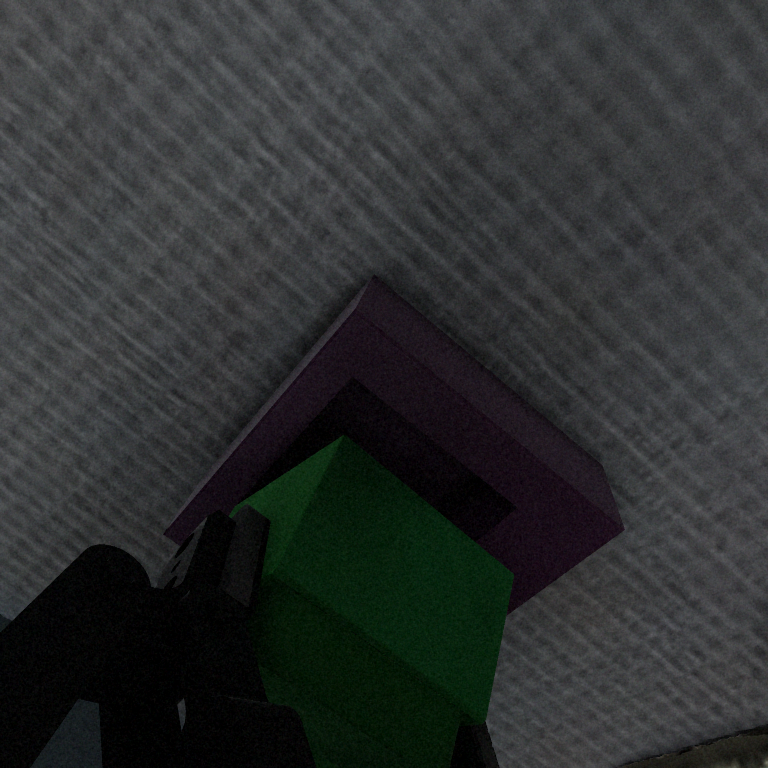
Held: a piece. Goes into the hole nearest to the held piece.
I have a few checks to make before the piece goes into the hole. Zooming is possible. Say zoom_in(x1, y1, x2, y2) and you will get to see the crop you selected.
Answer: zoom_in(160, 298, 630, 768)
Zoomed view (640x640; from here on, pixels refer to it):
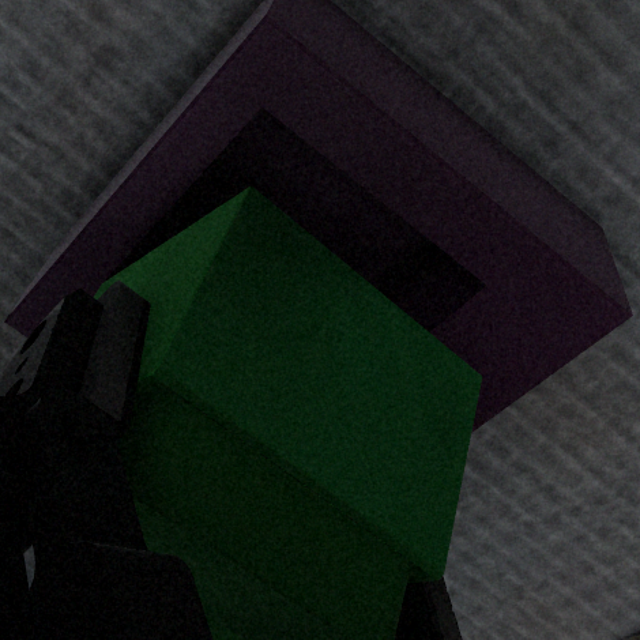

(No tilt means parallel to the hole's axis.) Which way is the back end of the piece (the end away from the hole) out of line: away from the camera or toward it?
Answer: Away from the camera

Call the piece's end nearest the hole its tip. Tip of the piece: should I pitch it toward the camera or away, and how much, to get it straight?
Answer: Away, 19°

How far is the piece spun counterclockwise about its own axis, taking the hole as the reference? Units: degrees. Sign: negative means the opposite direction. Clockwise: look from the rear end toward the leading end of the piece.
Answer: -5

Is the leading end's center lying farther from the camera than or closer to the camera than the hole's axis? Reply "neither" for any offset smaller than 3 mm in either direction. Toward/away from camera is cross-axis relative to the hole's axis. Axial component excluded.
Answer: neither

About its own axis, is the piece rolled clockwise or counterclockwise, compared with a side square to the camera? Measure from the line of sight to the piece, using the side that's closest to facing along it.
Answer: Clockwise

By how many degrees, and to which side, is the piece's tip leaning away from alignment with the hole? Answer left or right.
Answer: 8 degrees, right

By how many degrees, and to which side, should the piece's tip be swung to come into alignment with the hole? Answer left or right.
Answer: 8 degrees, left
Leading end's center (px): (280, 327)
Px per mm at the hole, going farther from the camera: 3.6
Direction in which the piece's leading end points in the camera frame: [0.31, -0.64, 0.70]
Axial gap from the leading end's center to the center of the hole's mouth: 14.4 mm
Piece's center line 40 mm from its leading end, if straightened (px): (242, 483)
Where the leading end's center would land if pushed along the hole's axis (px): (290, 285)
